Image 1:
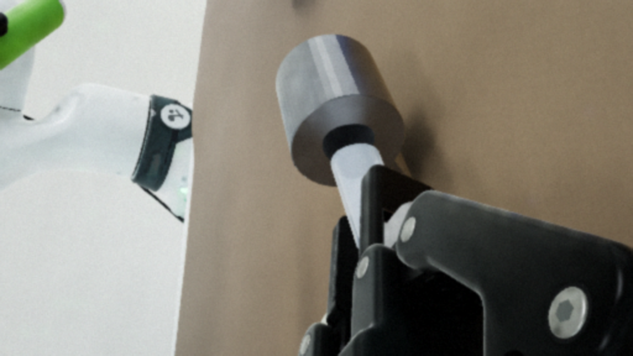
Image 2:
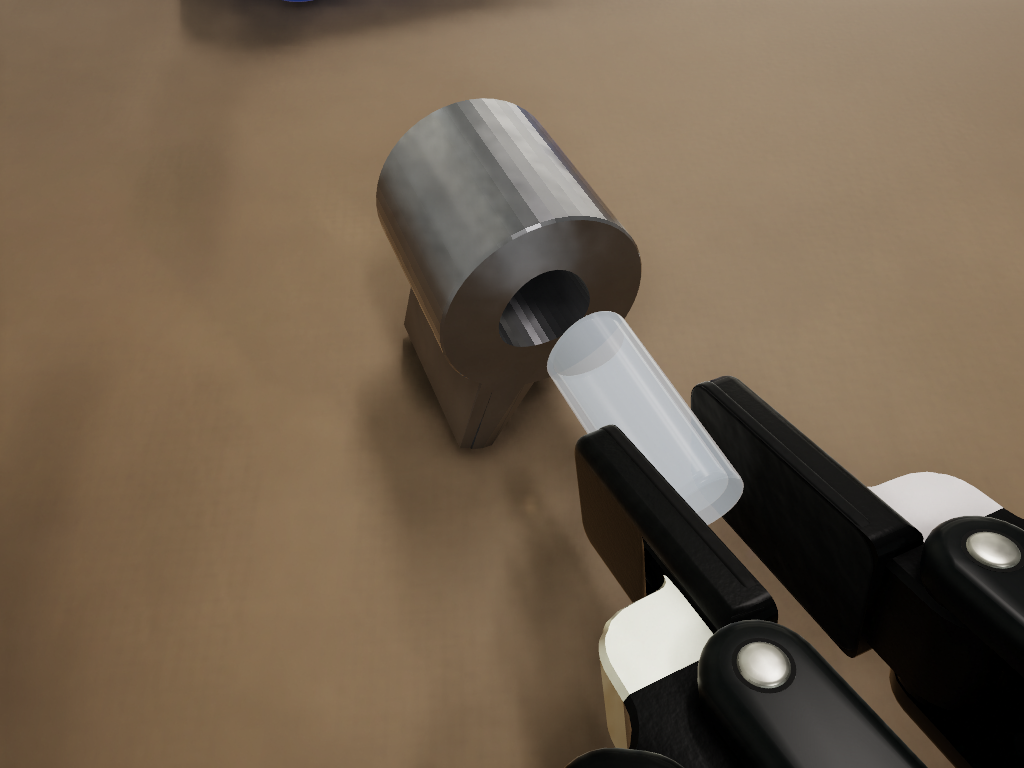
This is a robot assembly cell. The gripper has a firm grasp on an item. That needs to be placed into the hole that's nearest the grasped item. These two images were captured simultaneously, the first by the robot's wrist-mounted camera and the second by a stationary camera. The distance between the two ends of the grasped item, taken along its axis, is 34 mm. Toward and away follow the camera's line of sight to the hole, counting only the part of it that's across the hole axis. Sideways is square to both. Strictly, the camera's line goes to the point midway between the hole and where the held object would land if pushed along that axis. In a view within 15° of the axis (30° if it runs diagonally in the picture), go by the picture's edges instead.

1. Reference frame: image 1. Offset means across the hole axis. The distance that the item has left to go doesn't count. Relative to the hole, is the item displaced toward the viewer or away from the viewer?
Toward the viewer
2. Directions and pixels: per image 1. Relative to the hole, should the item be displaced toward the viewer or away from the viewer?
Away from the viewer
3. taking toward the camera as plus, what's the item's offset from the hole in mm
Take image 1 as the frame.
+3.1 mm
